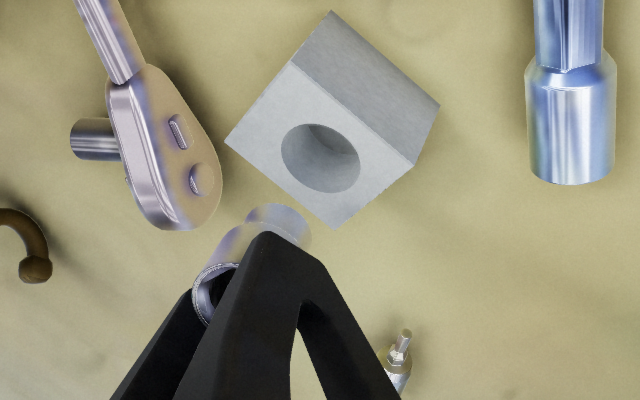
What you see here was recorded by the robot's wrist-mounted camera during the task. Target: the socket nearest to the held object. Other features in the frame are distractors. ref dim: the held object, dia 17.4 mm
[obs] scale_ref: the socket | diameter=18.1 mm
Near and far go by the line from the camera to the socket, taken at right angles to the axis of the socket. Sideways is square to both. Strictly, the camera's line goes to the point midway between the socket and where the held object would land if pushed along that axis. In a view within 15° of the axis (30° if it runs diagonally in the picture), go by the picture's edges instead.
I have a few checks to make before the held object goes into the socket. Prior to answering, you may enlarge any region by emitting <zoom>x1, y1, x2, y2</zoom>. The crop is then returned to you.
<zoom>190, 120, 420, 350</zoom>
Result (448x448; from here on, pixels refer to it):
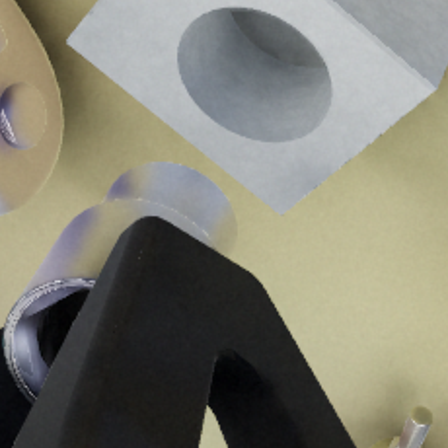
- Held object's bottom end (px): [170, 222]
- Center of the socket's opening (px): [253, 76]
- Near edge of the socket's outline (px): [286, 21]
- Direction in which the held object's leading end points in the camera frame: [0.22, -0.46, 0.86]
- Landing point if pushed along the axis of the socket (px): [237, 111]
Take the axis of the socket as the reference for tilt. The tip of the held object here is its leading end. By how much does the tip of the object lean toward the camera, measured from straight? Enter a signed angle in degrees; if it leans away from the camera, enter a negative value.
-15°
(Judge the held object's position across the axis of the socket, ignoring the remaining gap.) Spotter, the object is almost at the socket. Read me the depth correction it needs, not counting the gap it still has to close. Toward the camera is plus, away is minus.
+5.8 mm
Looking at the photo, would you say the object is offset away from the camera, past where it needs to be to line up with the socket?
Yes
